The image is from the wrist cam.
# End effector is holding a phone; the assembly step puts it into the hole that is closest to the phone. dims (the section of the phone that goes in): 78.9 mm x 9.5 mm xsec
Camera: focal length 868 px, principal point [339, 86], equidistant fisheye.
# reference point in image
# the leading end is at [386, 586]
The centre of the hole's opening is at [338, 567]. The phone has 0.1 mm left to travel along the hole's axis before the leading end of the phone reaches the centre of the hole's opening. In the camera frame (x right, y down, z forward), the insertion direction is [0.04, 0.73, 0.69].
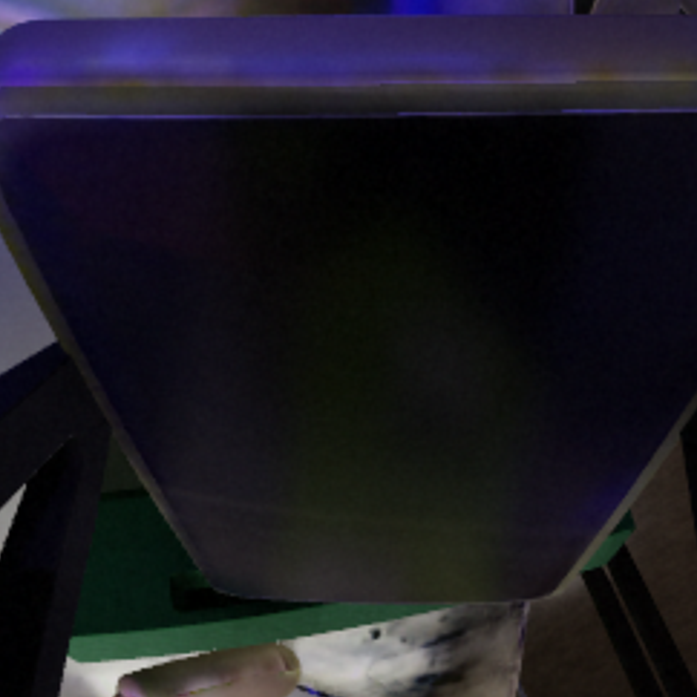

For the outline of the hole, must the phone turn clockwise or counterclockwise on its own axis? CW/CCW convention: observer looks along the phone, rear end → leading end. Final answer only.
Counterclockwise

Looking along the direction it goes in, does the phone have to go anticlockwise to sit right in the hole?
Yes

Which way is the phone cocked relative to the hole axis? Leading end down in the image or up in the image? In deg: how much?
Down, 1°

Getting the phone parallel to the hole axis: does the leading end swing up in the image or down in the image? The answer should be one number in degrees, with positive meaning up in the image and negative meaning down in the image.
1

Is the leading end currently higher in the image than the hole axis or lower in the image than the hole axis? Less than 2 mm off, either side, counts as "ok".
Lower

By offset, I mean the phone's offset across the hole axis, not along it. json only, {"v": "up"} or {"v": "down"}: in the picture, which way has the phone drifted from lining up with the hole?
{"v": "down"}

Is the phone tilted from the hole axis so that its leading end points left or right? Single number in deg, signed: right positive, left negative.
-1

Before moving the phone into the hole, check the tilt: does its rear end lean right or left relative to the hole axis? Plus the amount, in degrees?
Right, 1°
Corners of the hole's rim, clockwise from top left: [168, 573], [497, 512], [508, 550], [173, 613]
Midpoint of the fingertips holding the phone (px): [399, 376]
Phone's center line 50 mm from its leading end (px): [392, 521]
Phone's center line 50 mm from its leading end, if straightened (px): [388, 524]
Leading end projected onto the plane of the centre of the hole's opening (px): [386, 586]
